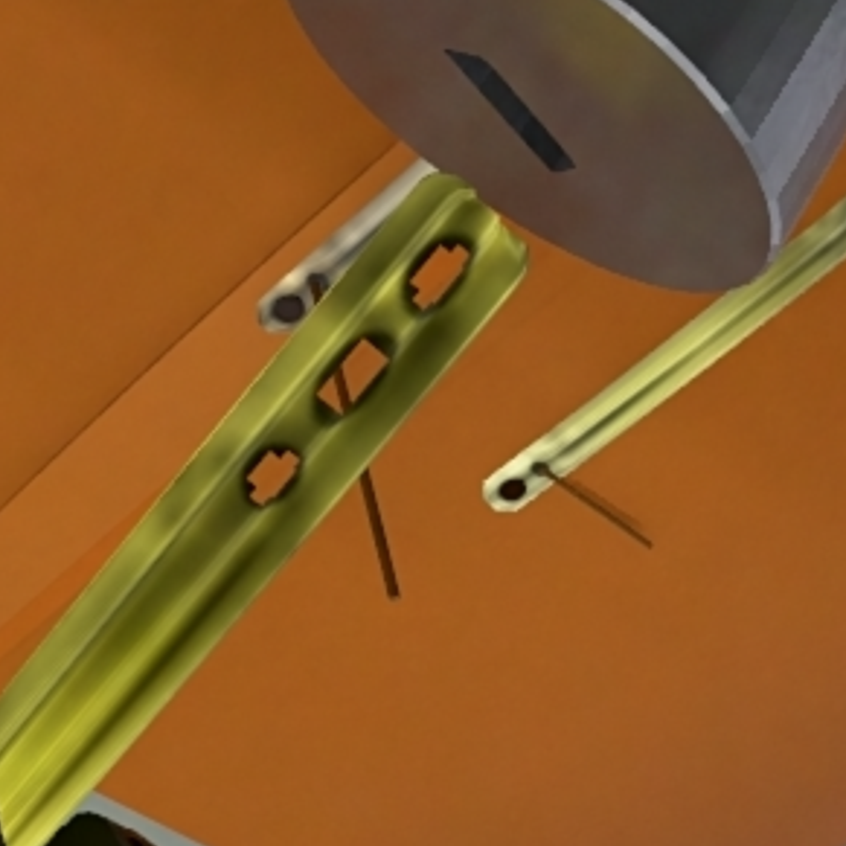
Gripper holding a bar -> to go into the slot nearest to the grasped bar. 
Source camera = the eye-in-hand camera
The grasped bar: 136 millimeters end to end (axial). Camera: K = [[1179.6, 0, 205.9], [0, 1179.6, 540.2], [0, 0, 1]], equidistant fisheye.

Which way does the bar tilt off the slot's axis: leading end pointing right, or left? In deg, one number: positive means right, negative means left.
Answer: 4
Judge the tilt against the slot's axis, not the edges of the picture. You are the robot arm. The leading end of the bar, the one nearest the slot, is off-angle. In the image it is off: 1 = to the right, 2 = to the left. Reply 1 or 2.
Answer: 1
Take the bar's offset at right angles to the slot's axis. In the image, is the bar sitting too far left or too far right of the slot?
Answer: Right
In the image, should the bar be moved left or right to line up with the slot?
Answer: Left
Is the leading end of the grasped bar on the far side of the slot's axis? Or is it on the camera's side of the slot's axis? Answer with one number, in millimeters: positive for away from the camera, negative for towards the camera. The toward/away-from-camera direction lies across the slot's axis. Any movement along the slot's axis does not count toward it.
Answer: -4.4
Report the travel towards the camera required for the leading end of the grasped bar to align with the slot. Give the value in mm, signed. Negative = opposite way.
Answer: -4.4
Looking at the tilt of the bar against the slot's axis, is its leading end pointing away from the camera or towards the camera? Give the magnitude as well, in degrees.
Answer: 8 degrees towards
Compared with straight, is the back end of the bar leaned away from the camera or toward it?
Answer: Away from the camera
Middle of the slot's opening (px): [515, 113]
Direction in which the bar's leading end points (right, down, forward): [0.63, -0.76, -0.18]
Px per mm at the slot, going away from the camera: 4.5
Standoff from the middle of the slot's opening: 10.5 mm
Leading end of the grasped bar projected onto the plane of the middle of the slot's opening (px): [559, 119]
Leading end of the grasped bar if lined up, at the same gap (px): [451, 203]
